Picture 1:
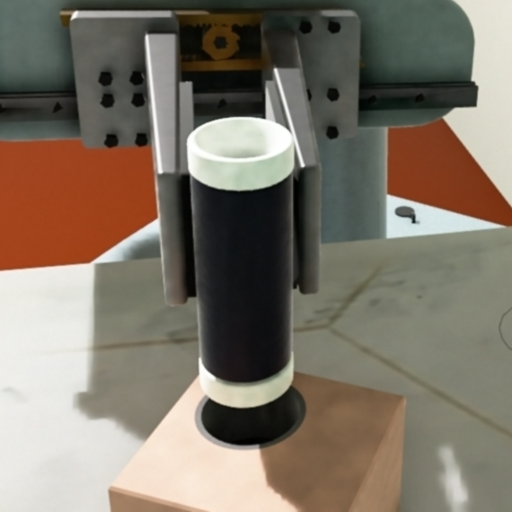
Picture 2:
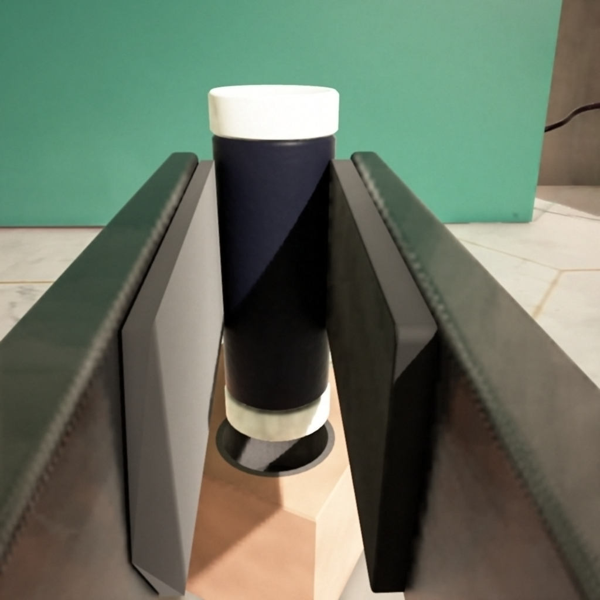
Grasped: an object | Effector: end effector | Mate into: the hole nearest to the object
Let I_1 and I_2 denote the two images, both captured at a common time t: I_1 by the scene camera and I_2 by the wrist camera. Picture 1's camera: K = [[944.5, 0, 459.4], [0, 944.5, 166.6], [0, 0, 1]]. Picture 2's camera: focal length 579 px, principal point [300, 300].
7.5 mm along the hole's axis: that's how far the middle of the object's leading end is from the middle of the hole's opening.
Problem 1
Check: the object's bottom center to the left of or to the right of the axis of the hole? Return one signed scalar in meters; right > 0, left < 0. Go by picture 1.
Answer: -0.001

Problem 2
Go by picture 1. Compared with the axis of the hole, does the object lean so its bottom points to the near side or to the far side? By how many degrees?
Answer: far side, 1°

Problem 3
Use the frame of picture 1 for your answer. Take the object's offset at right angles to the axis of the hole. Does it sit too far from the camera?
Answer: Yes.

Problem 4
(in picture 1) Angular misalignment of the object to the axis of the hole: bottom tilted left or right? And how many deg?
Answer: 0°
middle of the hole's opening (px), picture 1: [250, 411]
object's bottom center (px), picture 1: [247, 377]
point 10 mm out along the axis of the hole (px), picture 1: [249, 374]
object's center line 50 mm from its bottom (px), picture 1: [242, 171]
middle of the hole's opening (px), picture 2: [275, 435]
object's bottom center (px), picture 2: [277, 410]
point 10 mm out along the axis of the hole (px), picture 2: [275, 393]
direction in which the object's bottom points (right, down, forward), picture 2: [-0.01, 0.91, 0.41]
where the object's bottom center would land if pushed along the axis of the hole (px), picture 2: [277, 442]
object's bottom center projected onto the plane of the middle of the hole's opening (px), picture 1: [248, 405]

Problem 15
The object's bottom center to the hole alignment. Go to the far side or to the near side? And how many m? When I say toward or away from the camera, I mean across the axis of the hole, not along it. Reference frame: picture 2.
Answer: far side, 0.002 m

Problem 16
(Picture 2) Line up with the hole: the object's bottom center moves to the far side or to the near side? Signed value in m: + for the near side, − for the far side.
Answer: -0.002
